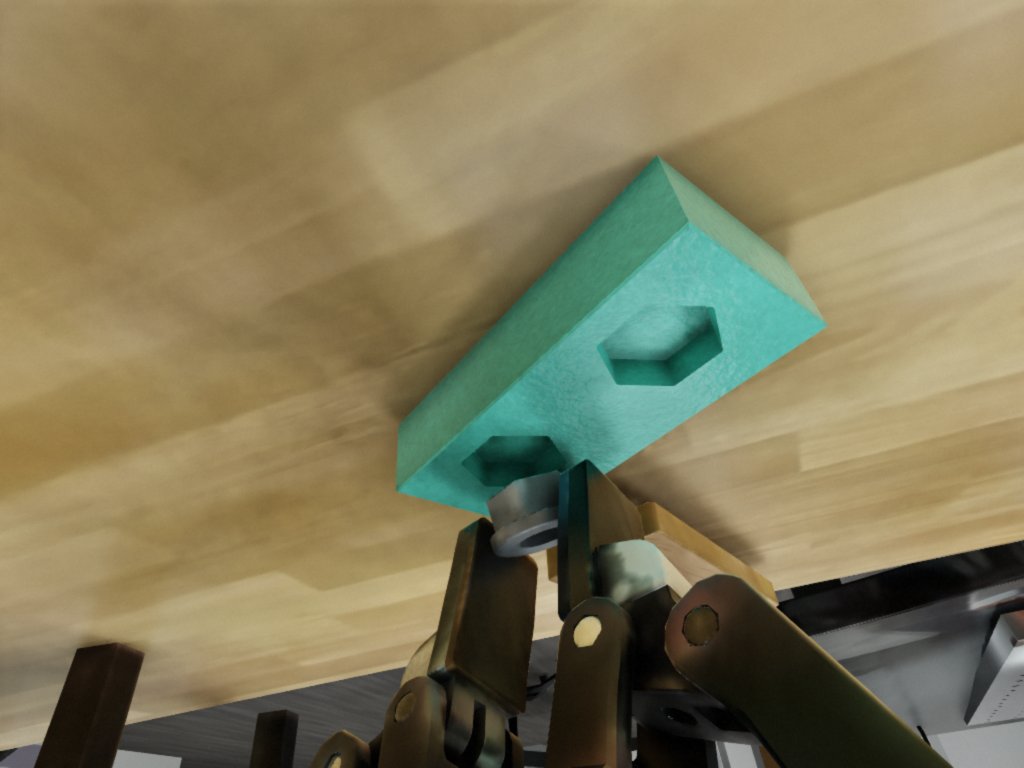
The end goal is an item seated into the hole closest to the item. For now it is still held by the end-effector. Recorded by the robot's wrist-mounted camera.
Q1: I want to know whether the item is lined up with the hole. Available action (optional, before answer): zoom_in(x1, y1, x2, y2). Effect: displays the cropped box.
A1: zoom_in(400, 370, 630, 600)
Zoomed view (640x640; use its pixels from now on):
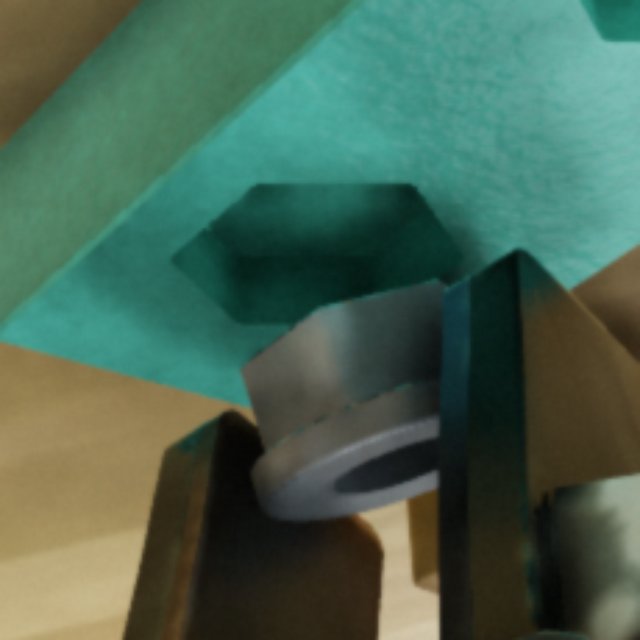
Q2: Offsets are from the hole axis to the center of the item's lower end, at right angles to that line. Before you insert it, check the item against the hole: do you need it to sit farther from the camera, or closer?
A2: Closer
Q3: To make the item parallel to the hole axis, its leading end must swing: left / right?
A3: right
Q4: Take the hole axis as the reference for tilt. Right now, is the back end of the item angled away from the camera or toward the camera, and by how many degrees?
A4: Away from the camera, 11 degrees
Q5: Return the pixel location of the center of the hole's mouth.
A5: (319, 258)
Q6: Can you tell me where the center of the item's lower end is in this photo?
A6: (357, 335)
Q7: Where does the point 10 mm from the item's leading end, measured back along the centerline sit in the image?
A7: (396, 446)
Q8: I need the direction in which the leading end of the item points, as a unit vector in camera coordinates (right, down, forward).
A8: [-0.30, -0.83, 0.48]
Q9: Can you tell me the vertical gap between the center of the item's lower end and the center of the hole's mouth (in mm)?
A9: 4.4
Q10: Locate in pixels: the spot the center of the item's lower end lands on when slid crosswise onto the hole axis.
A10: (324, 304)
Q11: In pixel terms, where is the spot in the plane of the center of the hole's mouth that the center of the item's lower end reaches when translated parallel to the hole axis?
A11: (352, 290)
